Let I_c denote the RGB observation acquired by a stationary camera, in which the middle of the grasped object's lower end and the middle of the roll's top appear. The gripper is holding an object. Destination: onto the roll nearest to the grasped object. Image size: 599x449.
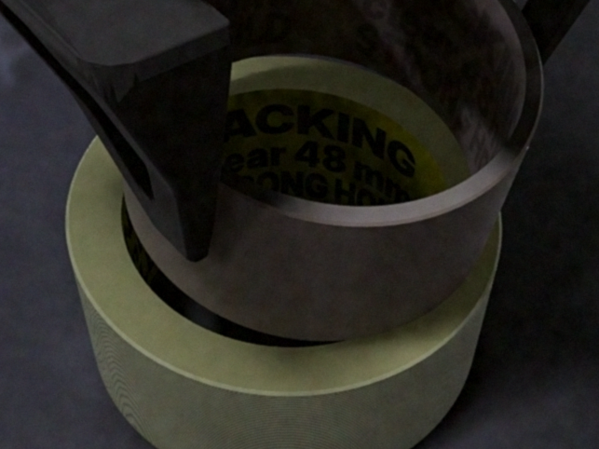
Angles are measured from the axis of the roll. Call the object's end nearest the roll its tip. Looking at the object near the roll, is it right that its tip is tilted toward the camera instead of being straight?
No
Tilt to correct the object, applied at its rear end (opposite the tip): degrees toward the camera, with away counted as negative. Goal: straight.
-4°
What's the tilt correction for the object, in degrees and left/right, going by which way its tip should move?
5° right
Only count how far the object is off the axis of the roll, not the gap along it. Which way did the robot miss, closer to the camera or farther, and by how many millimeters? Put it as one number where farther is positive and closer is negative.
+3 mm
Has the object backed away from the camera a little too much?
Yes
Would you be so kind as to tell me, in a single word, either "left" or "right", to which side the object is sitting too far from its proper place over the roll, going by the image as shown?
right
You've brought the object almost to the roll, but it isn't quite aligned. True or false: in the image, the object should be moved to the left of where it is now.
True
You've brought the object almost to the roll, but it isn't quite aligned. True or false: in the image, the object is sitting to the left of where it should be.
False
